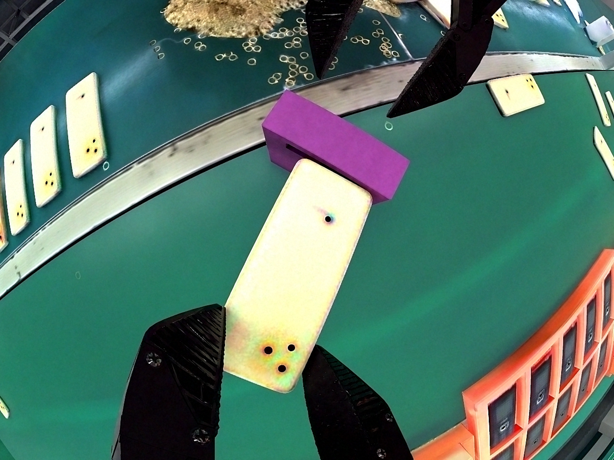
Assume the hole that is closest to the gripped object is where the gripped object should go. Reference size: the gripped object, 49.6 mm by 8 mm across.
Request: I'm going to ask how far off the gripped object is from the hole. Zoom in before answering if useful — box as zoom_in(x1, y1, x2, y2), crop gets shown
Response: zoom_in(180, 100, 540, 460)
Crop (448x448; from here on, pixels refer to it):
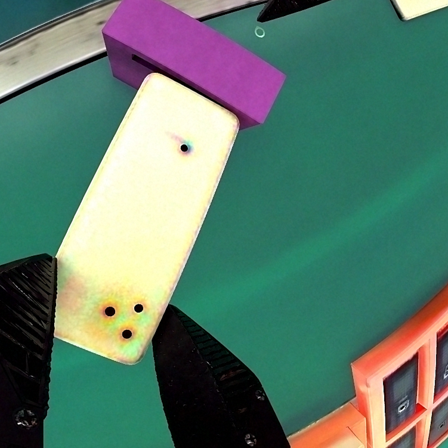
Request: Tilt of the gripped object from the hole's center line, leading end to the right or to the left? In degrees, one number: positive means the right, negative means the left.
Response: -4
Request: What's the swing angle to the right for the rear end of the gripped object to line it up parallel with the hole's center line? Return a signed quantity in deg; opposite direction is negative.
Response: -4
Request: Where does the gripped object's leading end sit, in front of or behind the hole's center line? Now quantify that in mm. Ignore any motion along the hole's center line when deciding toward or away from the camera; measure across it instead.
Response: in front, 4.2 mm
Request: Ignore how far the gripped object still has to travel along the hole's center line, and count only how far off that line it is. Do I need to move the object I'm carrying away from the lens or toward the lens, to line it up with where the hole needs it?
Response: I need to move it away from the lens.
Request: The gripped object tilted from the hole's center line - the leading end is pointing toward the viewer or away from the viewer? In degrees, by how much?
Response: away, 15°
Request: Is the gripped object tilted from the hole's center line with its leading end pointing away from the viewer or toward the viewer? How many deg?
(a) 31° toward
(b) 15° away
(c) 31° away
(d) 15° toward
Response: b
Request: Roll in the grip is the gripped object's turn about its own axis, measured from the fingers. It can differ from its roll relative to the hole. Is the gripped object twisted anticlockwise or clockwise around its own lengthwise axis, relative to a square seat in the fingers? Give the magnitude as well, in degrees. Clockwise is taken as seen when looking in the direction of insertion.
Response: anticlockwise, 14°
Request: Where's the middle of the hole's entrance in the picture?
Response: [177, 81]
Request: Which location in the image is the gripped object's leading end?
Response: [195, 95]
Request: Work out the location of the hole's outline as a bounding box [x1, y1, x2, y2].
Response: [131, 52, 226, 110]
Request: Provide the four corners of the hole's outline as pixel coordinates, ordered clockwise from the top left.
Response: [131, 52], [226, 107], [220, 110], [131, 59]
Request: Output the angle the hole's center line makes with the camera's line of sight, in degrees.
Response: 74°
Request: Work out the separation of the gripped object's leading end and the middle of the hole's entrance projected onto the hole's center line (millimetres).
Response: 2.5 mm
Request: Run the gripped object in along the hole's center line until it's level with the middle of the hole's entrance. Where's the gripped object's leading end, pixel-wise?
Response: [198, 91]
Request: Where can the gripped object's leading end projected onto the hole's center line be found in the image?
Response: [175, 86]
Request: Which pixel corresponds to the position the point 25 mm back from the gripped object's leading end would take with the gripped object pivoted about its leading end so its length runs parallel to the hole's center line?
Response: [169, 141]
